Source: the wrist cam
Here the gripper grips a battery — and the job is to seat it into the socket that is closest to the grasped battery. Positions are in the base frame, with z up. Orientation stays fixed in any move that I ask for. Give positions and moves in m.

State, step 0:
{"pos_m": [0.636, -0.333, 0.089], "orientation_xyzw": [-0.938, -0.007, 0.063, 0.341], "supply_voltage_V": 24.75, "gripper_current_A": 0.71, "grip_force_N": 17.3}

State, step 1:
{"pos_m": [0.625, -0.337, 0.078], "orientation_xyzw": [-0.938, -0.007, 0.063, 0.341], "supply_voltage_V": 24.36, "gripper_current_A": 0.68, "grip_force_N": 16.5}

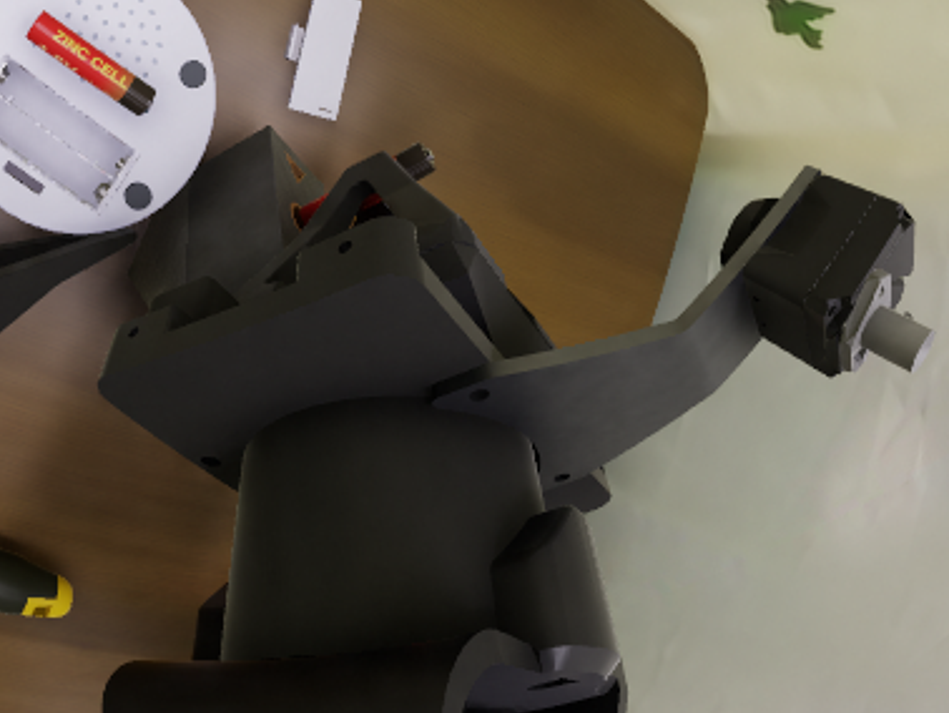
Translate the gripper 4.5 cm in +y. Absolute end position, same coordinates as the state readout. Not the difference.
[0.625, -0.292, 0.078]

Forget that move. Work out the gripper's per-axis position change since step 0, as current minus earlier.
[-0.011, -0.004, -0.011]
